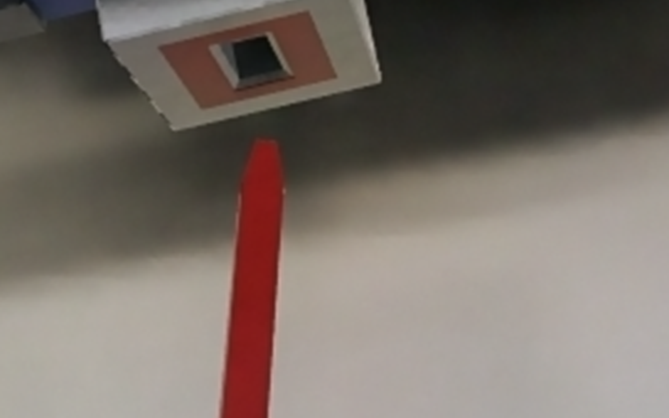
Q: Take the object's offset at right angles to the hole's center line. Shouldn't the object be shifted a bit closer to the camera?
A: Yes
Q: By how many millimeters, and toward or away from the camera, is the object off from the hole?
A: 3.6 mm away from the camera.
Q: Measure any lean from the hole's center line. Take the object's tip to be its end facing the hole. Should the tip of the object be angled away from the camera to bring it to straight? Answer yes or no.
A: no
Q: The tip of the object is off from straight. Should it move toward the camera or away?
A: toward
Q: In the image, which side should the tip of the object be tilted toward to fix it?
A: Left
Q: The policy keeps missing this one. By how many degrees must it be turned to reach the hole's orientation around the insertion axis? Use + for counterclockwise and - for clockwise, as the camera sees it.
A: 14°
